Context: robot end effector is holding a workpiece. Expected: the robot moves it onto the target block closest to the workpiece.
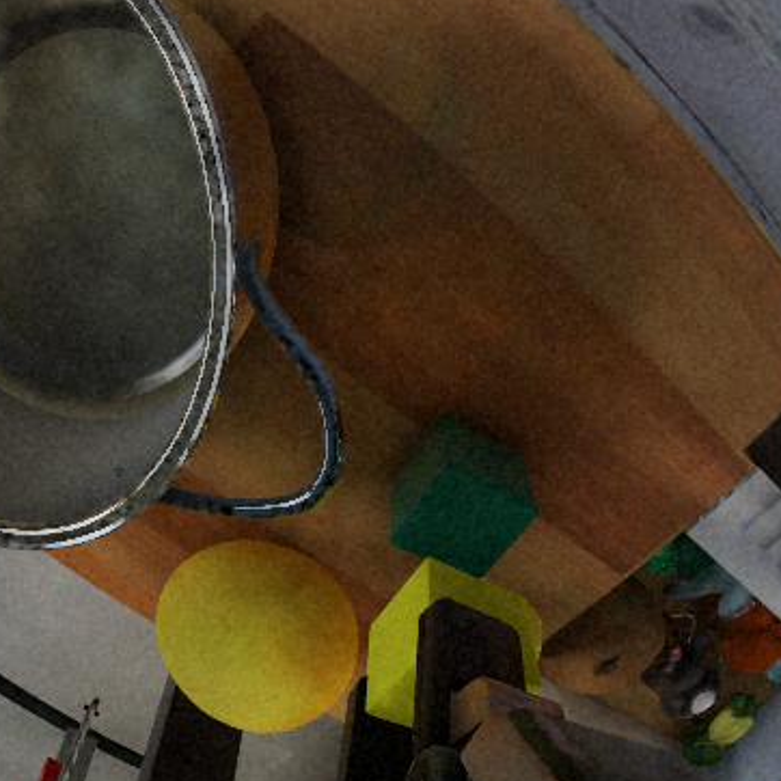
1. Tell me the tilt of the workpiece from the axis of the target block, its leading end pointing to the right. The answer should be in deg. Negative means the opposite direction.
1
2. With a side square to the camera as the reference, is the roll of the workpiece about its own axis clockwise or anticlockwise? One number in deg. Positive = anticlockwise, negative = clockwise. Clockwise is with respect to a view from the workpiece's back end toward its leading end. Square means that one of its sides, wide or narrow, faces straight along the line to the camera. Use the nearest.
-34
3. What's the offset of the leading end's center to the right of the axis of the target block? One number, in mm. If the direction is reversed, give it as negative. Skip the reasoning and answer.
-6.6
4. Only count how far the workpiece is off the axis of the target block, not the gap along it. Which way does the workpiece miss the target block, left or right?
left
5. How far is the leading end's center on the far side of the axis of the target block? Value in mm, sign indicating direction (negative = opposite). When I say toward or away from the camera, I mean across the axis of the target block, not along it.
13.8
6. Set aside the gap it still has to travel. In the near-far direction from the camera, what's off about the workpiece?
It's too far from the camera.
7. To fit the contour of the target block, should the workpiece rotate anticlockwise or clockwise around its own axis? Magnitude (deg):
0 deg
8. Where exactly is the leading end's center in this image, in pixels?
(447, 612)
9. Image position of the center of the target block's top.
(464, 529)
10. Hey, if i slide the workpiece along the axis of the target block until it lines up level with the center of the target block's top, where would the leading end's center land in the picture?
(443, 570)
